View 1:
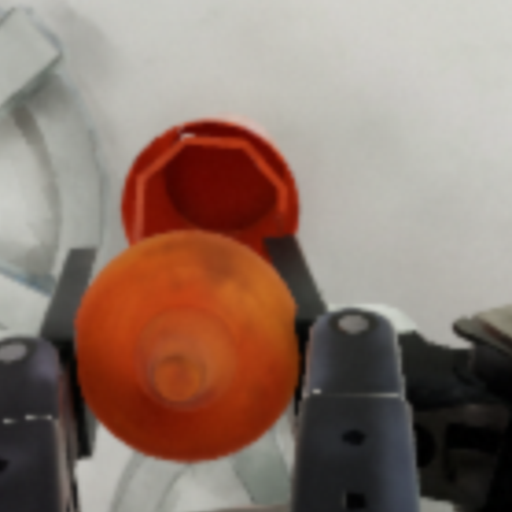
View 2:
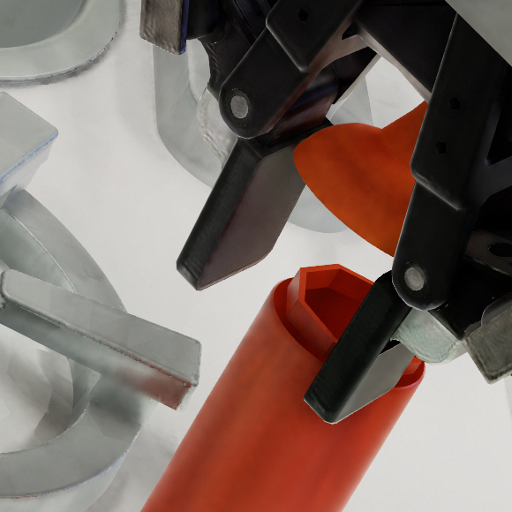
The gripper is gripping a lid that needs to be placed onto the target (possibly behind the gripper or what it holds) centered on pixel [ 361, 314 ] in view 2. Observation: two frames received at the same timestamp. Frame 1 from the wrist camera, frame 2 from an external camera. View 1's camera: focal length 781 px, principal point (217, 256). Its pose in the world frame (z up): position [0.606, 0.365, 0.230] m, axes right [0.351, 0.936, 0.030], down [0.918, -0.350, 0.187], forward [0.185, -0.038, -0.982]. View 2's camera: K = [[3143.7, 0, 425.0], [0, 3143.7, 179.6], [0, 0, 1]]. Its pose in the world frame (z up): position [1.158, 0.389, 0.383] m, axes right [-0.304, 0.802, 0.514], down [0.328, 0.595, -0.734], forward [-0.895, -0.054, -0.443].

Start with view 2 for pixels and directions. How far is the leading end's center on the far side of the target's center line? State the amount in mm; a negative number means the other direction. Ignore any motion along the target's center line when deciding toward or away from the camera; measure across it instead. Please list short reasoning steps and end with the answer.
Leading end at (368, 208), target at (361, 314)
Gap along the axis ≈ 26.9 mm
Pushed straight on, it lands at (296, 311)
Its miss has a component of 34.6 px toward the camera
Scale that way ≈ 2.56 px/mm
Offset = 34.6 / 2.56 = 13.5 mm
Answer: -13.5

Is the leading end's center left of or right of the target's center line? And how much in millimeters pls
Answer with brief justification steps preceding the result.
Leading end at (368, 208), target at (361, 314)
Gap along the axis ≈ 26.9 mm
Pushed straight on, it lands at (296, 311)
Its miss has a component of 54.5 px left
Scale that way ≈ 5.21 px/mm
Offset = 54.5 / 5.21 = 10.5 mm
Answer: Left, 10.5 mm

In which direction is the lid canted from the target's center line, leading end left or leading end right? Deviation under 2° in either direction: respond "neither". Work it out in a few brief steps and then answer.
Leading end at (368, 208)
10 mm back along its center line: (400, 168)
If it were straight, that would be at (395, 168)
The difference has a component of 4.2 px right
At about 5.41 px/mm, that's 4.2 / 5.41 = 0.8 mm
Its tail end leans asin(0.8 / 10) = 5° that way, so its leading end points left
Answer: Left

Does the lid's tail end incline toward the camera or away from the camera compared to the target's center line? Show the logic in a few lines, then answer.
If it were straight, the lid would be seen about 63° from end-on
It's seen about 71° from end-on
Its tail end leans 71 - 63 = 8° away from the camera, so its leading end points toward the camera
Answer: Away
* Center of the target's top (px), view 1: (210, 214)
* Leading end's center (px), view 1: (188, 346)
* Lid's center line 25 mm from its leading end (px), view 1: (188, 373)
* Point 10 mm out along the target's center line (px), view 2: (387, 277)
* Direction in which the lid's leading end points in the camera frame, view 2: [-0.61, 0.73, 0.30]
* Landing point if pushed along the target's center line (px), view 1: (189, 303)
